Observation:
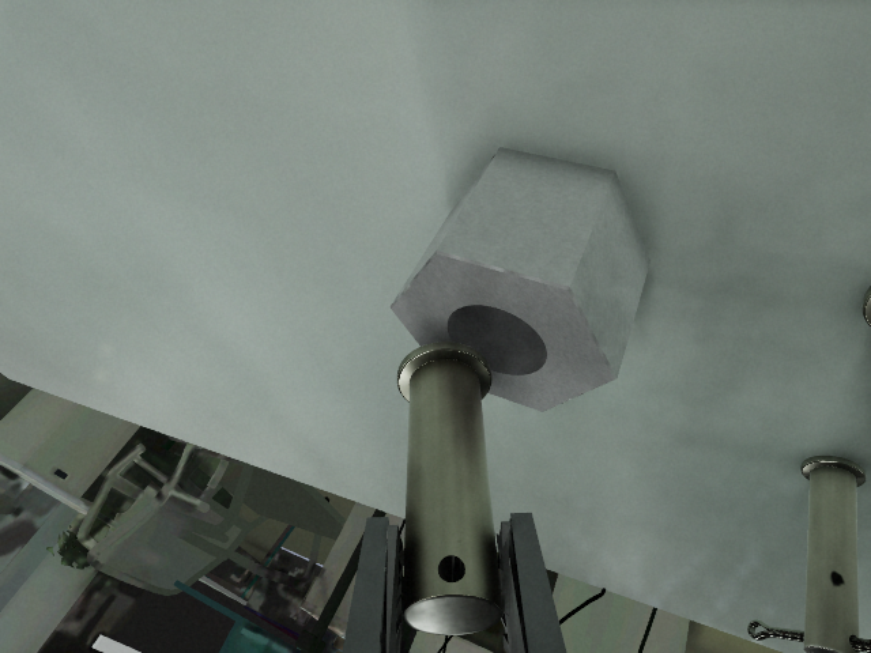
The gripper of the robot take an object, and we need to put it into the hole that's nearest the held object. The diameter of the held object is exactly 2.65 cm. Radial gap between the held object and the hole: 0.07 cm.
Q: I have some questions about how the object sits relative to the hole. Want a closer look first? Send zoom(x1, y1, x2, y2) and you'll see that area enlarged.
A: zoom(230, 143, 740, 653)
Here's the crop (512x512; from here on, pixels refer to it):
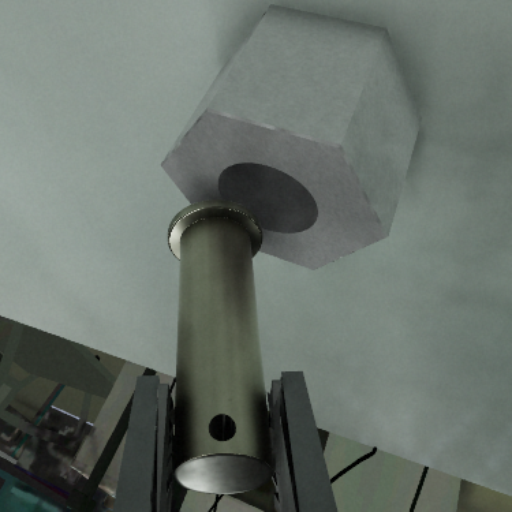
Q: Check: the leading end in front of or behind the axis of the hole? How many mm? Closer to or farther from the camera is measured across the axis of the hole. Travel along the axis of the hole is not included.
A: 15.4 mm behind
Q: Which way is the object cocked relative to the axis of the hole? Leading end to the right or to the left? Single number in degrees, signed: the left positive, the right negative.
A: 21.1
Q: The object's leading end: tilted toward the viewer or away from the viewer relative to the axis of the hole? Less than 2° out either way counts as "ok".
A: away
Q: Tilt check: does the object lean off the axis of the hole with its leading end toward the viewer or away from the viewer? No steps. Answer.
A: away
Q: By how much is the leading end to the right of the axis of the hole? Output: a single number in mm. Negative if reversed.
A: -8.7
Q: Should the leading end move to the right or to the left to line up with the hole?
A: right
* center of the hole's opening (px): [266, 200]
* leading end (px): [214, 232]
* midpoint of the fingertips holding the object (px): [220, 399]
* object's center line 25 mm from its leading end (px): [217, 305]
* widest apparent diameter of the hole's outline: 106 px
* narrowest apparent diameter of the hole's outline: 60 px
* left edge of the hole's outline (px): [218, 177]
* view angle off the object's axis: 46.1°
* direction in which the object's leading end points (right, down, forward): [-0.01, -0.66, 0.76]
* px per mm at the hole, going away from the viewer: 2.1
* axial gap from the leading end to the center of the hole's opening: 7.2 mm
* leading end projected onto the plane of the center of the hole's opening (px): [224, 213]
